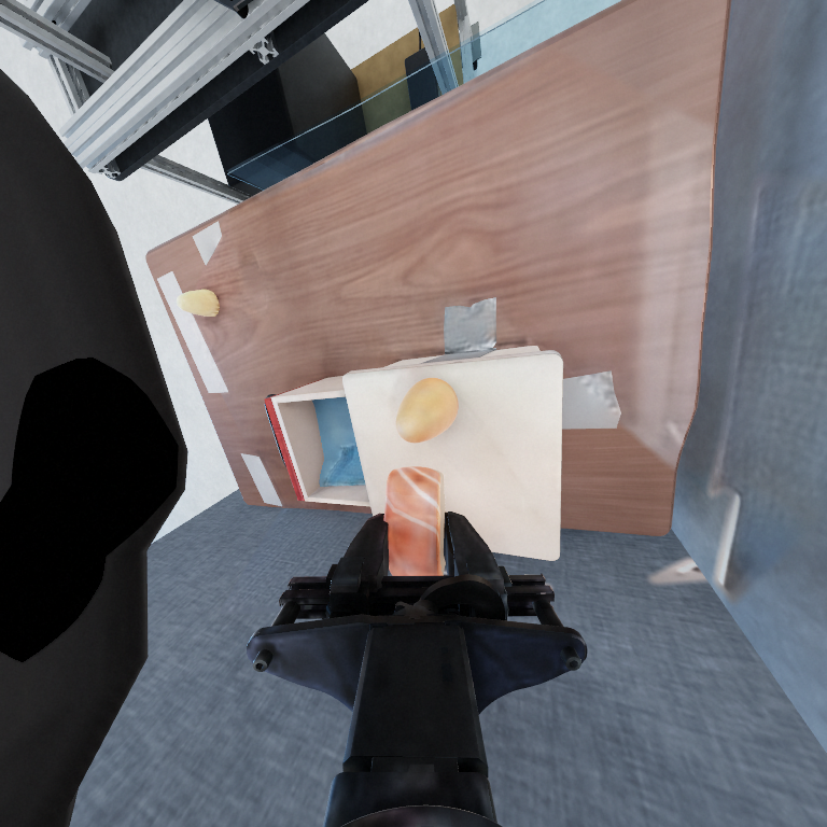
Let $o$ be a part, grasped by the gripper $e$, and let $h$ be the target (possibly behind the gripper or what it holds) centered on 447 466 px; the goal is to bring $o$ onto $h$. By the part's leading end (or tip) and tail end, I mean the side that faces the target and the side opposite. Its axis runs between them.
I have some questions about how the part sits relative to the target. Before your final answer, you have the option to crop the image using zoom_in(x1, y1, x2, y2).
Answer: zoom_in(210, 290, 620, 700)
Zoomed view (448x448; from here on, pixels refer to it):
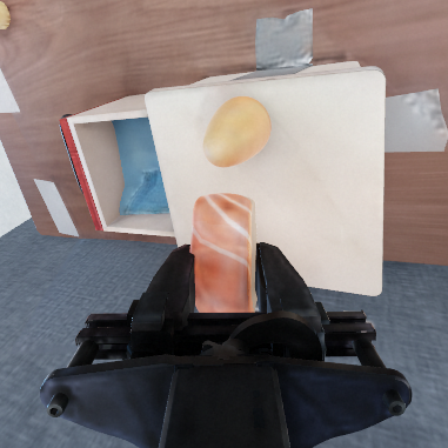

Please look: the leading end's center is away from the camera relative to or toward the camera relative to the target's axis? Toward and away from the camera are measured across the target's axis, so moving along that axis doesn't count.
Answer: away

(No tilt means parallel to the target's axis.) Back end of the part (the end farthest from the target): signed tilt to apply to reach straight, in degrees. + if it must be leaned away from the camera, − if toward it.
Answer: 19.0°

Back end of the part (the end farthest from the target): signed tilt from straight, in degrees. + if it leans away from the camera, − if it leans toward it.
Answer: -19.0°
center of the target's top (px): [259, 192]
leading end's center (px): [230, 243]
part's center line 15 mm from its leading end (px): [223, 254]
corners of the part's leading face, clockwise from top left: [202, 194], [255, 194], [259, 294], [206, 289]
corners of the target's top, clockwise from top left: [141, 91], [386, 67], [384, 299], [181, 268]
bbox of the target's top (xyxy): [141, 67, 386, 299]
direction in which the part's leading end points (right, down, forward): [0.25, -0.02, 0.97]
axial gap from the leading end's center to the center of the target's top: 44.4 mm
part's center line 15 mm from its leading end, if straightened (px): [220, 262]
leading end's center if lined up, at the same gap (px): [239, 234]
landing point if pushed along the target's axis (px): [251, 200]
